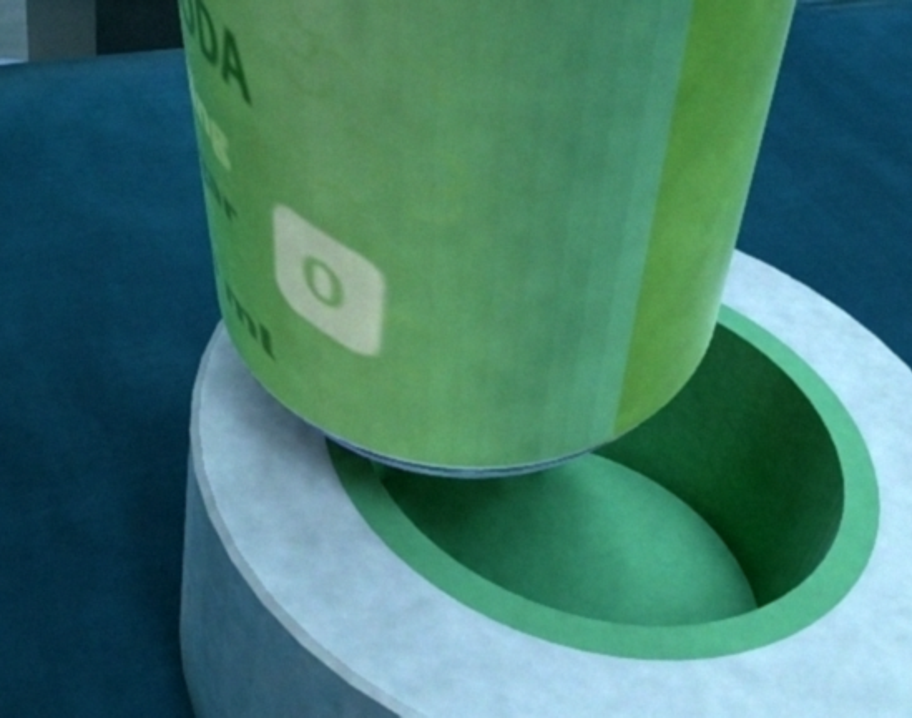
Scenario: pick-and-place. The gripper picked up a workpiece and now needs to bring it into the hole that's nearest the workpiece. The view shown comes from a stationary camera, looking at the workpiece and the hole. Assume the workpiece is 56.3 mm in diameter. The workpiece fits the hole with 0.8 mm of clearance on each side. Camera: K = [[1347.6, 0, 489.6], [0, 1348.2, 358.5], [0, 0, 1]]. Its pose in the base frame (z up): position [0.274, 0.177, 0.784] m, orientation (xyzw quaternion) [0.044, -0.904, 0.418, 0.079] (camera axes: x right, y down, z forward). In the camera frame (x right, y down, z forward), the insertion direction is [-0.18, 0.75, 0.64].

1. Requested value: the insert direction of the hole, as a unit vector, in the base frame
[0.00, 0.00, -1.00]
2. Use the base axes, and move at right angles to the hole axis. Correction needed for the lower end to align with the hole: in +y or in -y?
+y
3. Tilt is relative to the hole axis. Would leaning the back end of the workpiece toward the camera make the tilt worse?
Yes
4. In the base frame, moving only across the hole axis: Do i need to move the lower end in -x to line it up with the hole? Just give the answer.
Yes
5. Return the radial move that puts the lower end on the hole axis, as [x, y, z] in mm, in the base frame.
[-17.9, 8.1, 0.0]
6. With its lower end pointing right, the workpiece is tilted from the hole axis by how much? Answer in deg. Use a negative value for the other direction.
6
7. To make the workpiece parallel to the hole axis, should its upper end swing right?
Yes
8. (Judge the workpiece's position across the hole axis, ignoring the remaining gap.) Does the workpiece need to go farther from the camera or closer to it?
Closer to the camera, by 5 mm.
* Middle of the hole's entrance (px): [604, 427]
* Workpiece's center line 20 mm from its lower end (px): [474, 182]
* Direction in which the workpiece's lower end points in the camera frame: [-0.05, 0.68, 0.73]
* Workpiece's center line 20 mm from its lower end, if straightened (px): [498, 171]
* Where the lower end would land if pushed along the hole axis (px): [457, 360]
